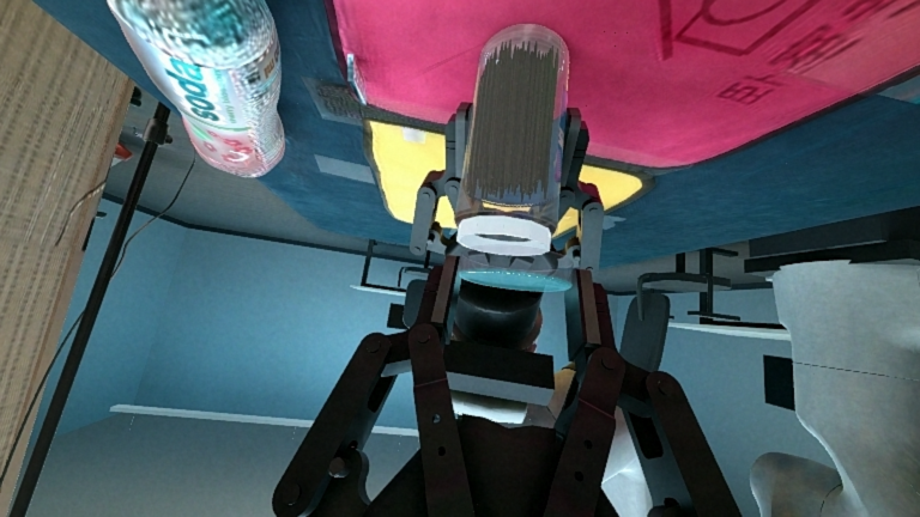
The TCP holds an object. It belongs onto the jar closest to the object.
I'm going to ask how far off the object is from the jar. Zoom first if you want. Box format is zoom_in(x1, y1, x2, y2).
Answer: zoom_in(380, 130, 630, 380)
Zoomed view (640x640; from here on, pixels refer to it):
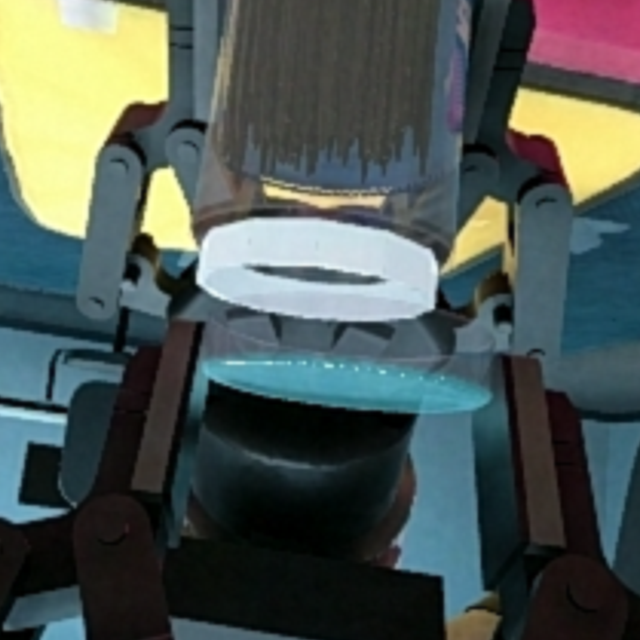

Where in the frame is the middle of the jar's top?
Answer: (312, 295)

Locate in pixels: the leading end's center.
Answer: (346, 329)

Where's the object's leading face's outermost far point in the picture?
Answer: (341, 354)

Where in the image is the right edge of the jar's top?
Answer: (433, 308)

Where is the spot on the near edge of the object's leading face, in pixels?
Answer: (354, 293)

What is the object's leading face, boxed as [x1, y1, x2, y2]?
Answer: [208, 291, 495, 358]

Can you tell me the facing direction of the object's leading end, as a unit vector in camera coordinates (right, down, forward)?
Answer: [0.13, -0.97, 0.20]

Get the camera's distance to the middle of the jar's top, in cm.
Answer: 16.1 cm

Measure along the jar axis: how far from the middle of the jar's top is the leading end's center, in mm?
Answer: 7.1 mm

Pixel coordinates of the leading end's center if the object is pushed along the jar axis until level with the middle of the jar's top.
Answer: (350, 294)

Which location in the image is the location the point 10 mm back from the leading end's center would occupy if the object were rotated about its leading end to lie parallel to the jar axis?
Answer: (341, 380)

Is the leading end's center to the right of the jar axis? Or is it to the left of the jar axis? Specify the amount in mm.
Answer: right, 7.5 mm

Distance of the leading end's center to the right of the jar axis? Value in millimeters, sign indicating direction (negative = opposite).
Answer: 7.5

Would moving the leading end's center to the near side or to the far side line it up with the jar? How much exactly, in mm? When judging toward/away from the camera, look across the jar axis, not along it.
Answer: Hard to tell from this view: somewhere between 3.0 mm to the far side and 14.0 mm to the far side. I'd look again from closer, or from another side.

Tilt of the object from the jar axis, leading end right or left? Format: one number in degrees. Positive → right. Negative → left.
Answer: -1
